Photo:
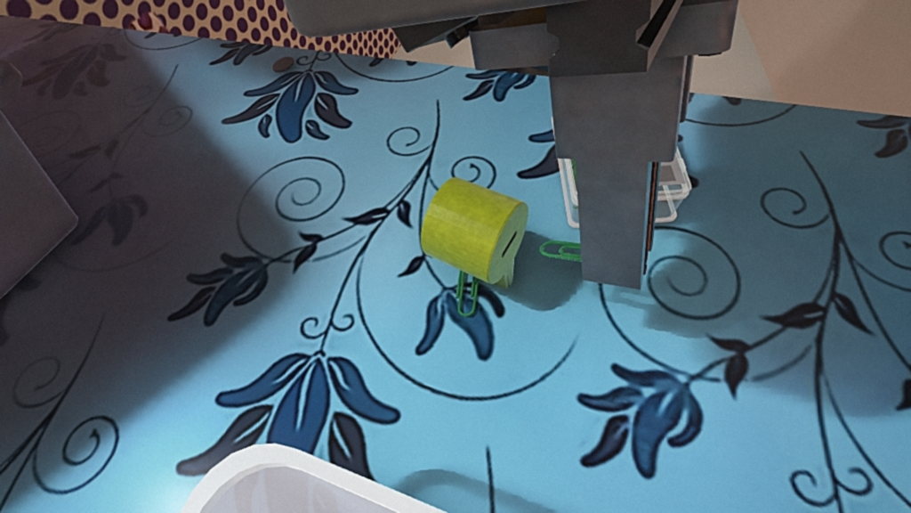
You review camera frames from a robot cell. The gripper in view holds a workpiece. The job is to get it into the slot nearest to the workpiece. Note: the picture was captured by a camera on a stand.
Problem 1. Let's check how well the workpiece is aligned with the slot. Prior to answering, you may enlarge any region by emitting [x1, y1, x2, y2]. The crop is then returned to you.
[480, 200, 610, 330]
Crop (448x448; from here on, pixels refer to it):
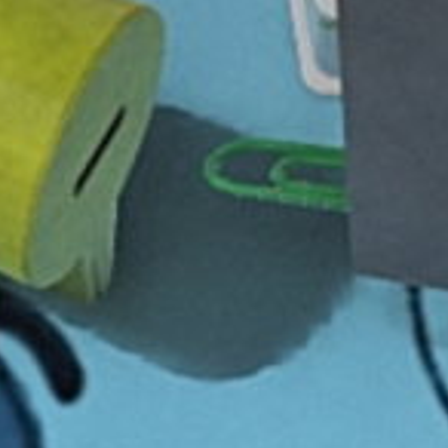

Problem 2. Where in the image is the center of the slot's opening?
(99, 150)

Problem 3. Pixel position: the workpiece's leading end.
(206, 160)

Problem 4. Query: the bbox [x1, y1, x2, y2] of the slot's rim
[77, 112, 121, 190]

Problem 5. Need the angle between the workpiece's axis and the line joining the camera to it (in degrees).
67°

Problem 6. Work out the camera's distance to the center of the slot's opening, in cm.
14.3 cm

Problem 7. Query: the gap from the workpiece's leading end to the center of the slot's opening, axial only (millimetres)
10.1 mm

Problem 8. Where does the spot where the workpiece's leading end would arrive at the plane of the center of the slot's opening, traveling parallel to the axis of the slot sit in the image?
(108, 121)

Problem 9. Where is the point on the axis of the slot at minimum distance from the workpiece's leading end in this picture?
(196, 190)

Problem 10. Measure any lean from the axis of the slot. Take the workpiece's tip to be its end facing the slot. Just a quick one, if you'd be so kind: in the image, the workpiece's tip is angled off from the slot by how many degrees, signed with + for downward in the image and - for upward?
+13°

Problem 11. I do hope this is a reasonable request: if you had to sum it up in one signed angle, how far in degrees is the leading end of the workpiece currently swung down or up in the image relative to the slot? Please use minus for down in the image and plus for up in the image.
-13°

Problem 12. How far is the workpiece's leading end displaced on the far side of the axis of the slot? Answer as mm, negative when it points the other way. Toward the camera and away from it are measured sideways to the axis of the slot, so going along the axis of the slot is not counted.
-1.3

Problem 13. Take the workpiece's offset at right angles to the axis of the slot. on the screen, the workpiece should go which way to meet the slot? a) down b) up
a

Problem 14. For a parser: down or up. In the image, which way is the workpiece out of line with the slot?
up

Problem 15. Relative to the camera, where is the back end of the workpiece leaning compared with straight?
Toward the camera

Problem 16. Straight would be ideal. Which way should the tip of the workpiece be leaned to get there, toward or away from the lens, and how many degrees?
Toward the lens, 13°

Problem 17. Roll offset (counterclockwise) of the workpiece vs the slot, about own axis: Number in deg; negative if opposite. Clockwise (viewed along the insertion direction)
-17
